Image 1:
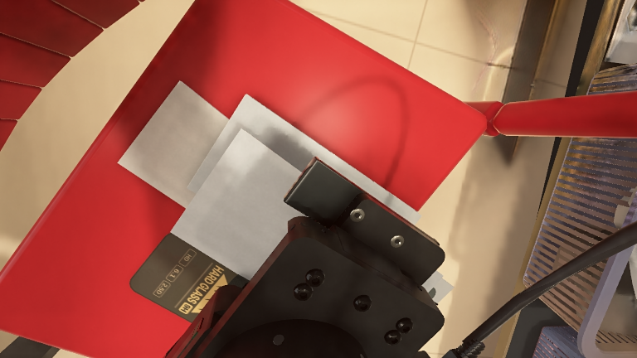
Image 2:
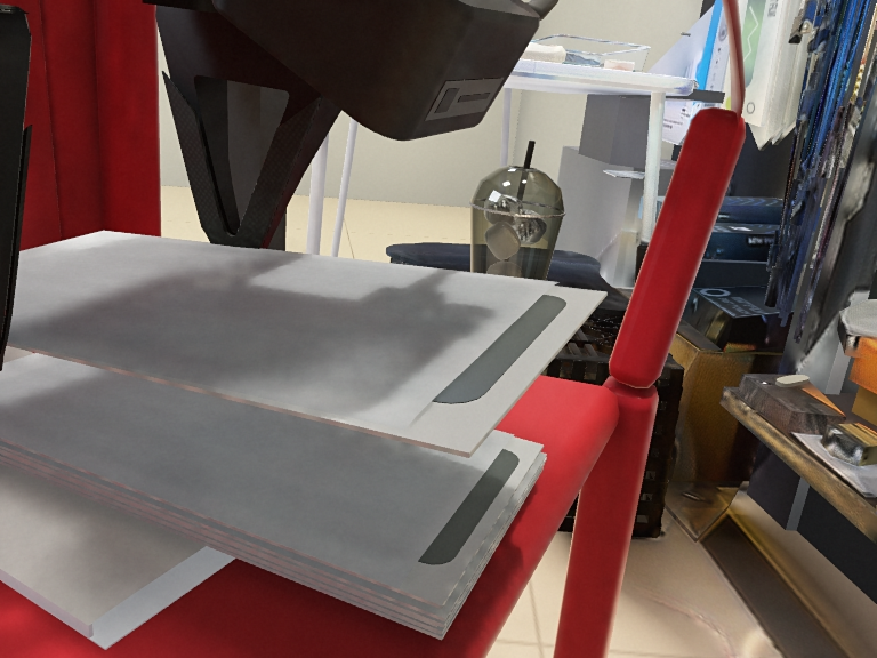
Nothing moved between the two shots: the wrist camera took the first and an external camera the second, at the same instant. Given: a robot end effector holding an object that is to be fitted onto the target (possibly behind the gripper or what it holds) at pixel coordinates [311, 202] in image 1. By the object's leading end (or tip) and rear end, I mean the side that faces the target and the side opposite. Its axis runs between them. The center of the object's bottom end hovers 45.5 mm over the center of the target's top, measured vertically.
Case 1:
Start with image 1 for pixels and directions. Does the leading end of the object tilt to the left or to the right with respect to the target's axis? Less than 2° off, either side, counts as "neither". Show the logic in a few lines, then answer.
Leading end at (318, 260)
10 mm back along its center line: (319, 268)
If it were straight, that would be at (320, 268)
The difference has a component of 1.9 px to the left
At about 1.55 px/mm, that's 1.9 / 1.55 = 1.2 mm
Its rear end leans asin(1.2 / 10) = 7° that way, so its leading end points to the right
=> Right
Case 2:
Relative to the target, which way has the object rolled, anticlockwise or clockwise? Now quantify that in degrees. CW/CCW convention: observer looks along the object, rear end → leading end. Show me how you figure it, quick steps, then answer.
Across its leading end, its midline runs from (207, 183) to (413, 325)
Matched to the target, that would run from (203, 189) to (417, 321)
So it's rolled about 3° clockwise
=> Clockwise, 3°
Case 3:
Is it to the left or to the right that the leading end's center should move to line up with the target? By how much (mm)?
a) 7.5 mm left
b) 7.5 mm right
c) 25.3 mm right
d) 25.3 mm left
b
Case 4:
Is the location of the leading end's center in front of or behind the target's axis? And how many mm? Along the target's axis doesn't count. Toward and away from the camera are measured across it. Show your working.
Image 1: leading end at (318, 260), target at (311, 202)
Image 2: leading end at (214, 299), target at (225, 417)
Let g be the gap along the axis, d the offset away from image 1's camera, and s the offset to the right in image 1
s ≈ -7.5 mm
In image 1 it looks 38.5 mm out along the axis: 0.34 g + 0.94 d + 0.04 s = 38.5
In image 2 it looks 29.3 mm out along the axis: 0.9 g - 0.44 d + 0.08 s = 29.3
Solving: g = 45.4 mm, d = 24.9 mm
=> Behind, 24.9 mm
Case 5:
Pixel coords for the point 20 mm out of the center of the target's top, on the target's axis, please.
(314, 211)
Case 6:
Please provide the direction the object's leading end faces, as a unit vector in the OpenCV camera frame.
[-0.02, -0.26, 0.97]
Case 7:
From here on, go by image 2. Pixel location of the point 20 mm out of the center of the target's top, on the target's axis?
(225, 356)
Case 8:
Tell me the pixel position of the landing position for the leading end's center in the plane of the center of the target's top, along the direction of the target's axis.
(215, 459)
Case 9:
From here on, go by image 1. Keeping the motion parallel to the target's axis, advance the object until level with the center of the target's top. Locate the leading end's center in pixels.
(311, 231)
